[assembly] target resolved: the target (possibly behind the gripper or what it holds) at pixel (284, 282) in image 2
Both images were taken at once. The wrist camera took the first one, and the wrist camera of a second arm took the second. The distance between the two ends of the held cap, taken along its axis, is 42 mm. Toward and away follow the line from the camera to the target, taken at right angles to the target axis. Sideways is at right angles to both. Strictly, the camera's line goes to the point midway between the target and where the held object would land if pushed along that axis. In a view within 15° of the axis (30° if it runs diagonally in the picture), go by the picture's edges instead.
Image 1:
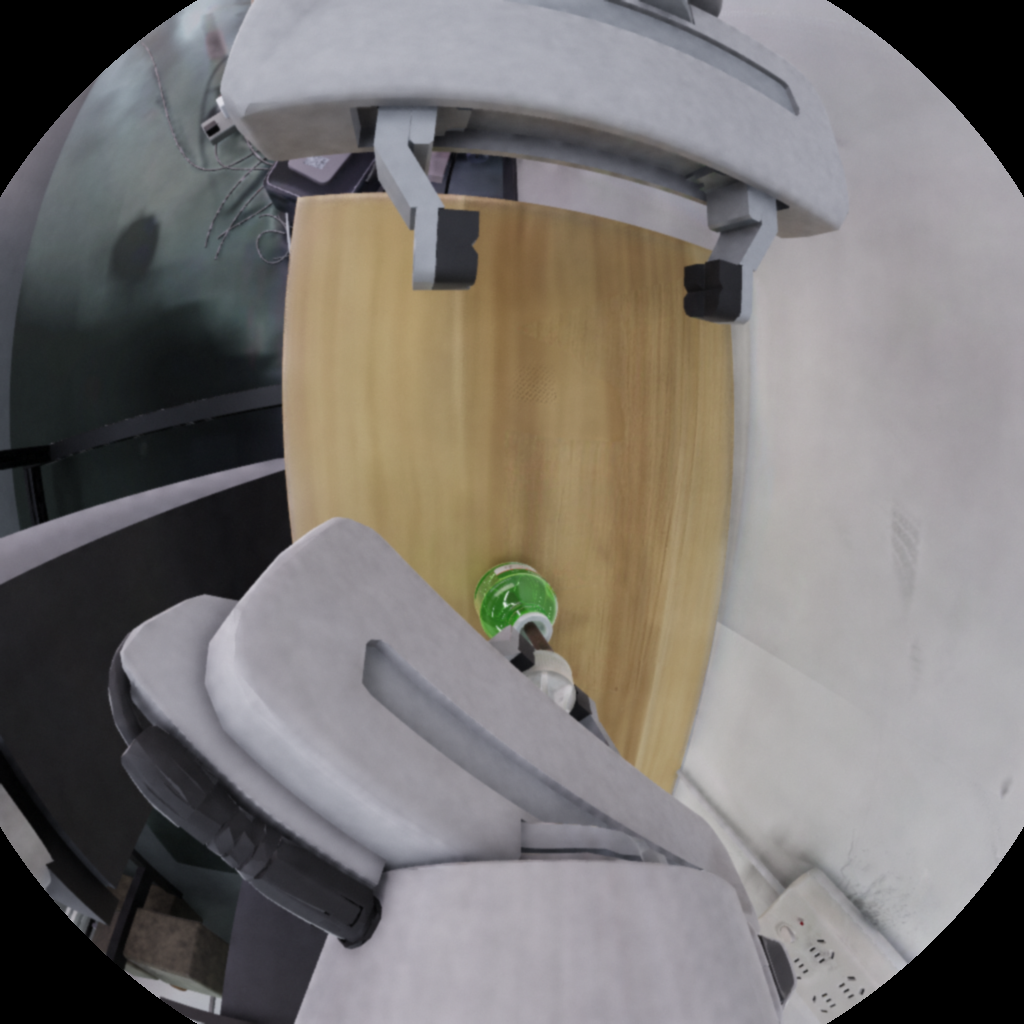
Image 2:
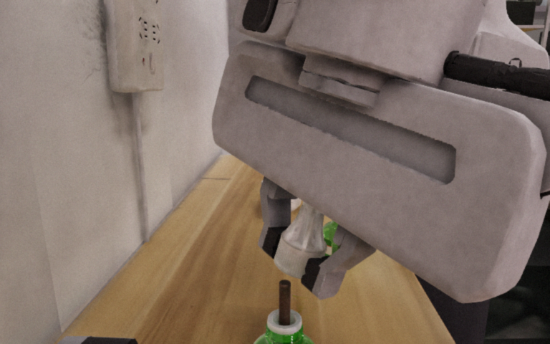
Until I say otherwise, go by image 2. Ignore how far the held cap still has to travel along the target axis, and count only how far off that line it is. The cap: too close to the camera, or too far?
Too far

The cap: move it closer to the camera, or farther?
Closer

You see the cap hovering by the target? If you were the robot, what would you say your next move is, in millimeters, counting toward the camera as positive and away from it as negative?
+5 mm

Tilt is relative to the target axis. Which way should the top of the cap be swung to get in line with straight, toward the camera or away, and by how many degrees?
Away from the camera, 3°

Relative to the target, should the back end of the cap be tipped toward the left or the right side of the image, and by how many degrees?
Toward the left side, 13 degrees

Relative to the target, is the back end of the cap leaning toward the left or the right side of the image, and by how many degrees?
Toward the right side, 13 degrees

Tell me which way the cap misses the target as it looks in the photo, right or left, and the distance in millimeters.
Right, 7 millimeters

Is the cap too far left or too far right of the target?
right
